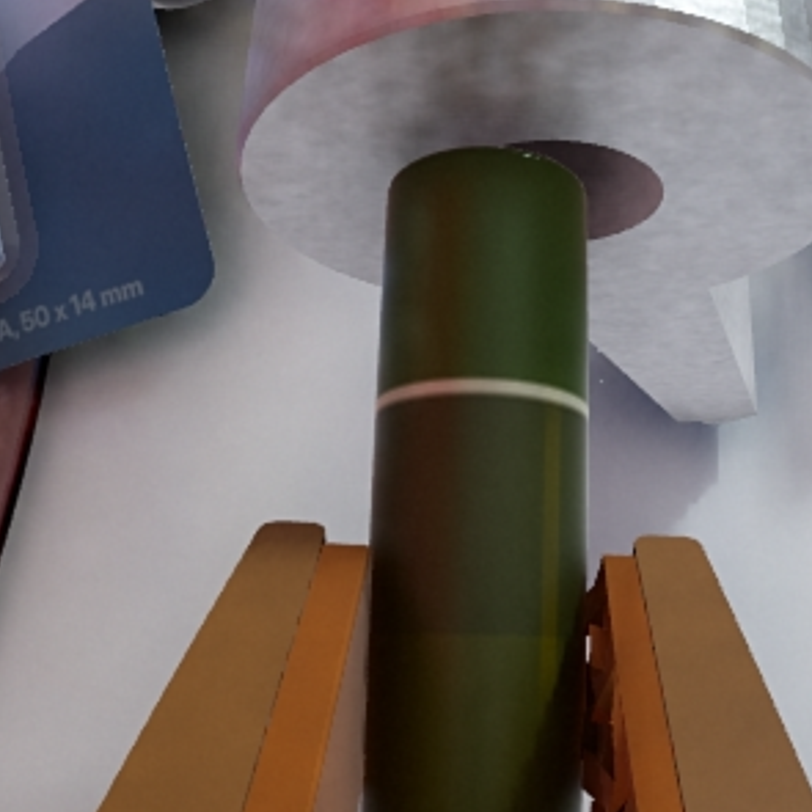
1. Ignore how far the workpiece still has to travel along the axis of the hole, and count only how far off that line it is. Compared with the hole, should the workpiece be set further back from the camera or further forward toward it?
Further back

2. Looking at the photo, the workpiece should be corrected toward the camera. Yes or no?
No

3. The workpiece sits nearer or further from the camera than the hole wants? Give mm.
Nearer, 5 mm.

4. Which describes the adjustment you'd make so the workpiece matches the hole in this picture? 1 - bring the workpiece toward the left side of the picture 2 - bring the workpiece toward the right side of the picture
2

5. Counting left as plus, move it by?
-5 mm

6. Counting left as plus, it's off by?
5 mm
